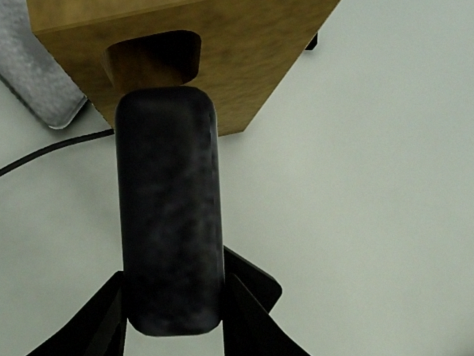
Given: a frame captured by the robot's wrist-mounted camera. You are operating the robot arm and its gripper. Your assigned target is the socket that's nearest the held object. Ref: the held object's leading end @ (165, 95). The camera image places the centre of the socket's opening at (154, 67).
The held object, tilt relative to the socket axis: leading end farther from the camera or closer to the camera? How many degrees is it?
closer, 7°
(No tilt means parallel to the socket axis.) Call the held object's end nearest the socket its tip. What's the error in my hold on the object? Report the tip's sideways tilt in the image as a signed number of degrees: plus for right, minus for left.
9°
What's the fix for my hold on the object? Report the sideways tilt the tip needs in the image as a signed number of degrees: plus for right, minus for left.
-9°
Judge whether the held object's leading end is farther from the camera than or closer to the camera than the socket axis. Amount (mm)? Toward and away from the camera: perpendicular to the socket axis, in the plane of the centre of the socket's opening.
closer, 1.6 mm
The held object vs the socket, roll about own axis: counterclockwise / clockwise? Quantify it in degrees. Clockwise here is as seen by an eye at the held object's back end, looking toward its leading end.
counterclockwise, 1°
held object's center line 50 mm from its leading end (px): (173, 251)
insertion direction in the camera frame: [-0.20, -0.98, 0.09]
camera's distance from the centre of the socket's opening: 11.7 cm
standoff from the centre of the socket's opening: 10.5 mm
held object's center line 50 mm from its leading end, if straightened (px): (197, 251)
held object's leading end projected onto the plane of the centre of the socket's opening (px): (159, 64)
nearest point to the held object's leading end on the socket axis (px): (160, 98)
